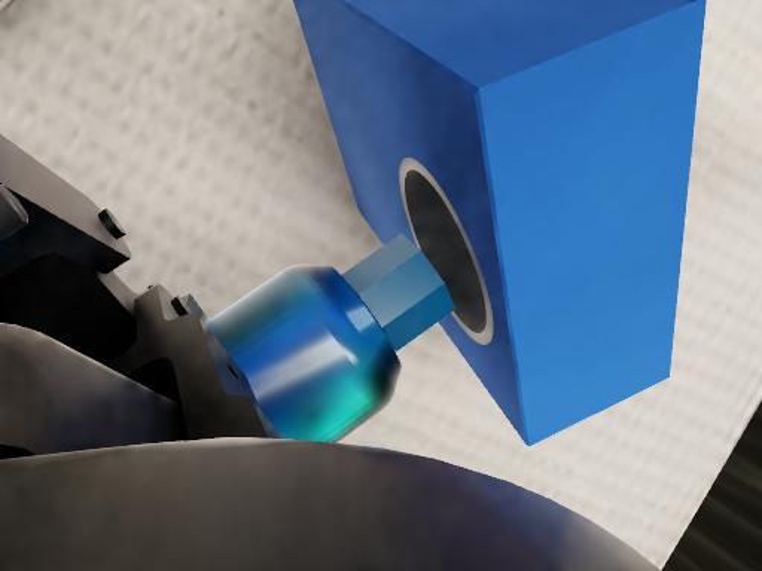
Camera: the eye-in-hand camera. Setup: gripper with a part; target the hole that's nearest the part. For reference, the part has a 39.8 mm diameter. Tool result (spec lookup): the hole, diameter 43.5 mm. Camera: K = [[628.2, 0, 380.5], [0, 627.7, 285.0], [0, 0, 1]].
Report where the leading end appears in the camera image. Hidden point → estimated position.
(425, 273)
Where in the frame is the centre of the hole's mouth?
(442, 252)
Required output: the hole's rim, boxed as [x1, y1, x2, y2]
[404, 169, 486, 333]
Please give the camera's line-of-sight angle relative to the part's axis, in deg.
78
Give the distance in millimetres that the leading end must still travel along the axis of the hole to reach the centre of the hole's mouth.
6.8 mm
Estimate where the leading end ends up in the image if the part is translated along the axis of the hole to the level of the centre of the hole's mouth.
(451, 262)
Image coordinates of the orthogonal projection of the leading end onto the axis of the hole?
(418, 263)
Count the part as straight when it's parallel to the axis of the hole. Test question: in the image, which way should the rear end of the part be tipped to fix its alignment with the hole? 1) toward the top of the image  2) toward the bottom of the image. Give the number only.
1
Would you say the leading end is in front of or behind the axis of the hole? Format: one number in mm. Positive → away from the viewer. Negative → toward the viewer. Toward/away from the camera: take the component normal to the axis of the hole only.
-3.6
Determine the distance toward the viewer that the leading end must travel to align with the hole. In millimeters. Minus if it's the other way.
-3.6
